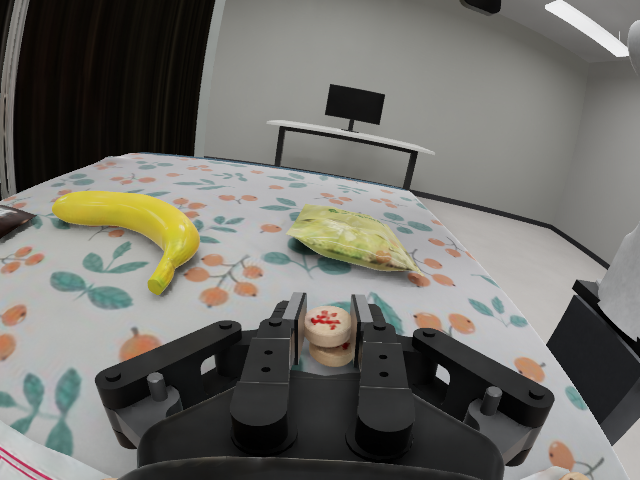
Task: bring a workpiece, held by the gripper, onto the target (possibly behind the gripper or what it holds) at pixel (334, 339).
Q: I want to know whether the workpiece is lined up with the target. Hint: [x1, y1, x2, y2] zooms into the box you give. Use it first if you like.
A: [260, 270, 390, 400]
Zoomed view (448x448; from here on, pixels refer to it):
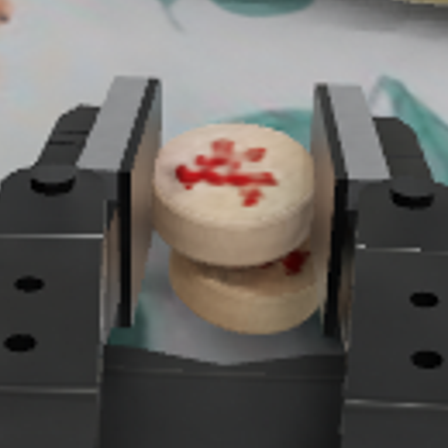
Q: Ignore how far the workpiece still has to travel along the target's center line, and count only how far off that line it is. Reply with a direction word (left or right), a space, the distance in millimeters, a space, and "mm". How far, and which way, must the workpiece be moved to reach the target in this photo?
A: right 4.2 mm
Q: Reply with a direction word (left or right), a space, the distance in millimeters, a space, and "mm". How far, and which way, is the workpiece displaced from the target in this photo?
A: left 4.2 mm
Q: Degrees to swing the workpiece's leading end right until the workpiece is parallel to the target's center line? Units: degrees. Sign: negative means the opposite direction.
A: -9
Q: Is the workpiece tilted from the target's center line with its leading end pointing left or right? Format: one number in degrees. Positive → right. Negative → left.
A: 9
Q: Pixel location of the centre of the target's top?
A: [255, 238]
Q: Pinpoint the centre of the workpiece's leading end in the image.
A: [232, 216]
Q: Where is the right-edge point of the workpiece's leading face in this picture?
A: [314, 226]
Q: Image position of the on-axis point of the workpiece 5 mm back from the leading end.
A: [233, 190]
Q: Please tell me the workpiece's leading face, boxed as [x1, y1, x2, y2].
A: [150, 167, 314, 271]
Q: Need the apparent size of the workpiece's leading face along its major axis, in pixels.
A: 164 px
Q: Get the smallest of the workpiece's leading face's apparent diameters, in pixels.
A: 103 px
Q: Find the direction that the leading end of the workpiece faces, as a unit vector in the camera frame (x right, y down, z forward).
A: [-0.01, 0.92, 0.39]
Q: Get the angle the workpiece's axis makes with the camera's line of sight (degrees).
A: 50°
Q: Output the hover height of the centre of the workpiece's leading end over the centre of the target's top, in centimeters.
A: 0.41 cm
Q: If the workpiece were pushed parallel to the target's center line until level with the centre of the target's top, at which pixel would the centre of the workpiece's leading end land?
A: [228, 236]
